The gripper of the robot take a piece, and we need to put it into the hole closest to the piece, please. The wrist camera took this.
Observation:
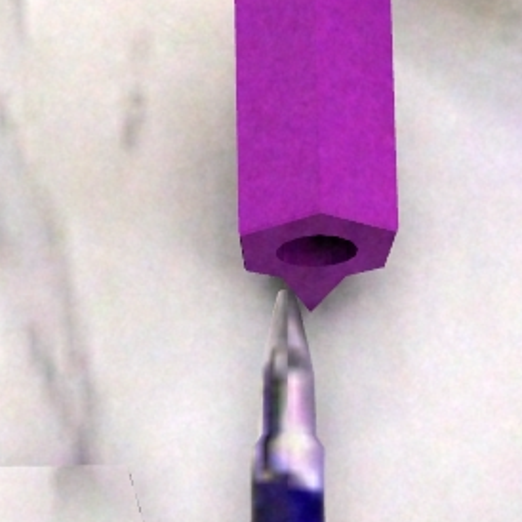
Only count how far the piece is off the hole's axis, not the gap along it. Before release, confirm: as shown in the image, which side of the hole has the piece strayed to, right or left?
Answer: Left

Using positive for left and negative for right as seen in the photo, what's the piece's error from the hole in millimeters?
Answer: +5 mm

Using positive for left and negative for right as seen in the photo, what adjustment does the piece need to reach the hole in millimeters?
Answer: -5 mm

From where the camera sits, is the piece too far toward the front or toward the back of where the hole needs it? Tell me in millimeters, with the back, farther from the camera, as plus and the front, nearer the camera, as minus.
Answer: +2 mm
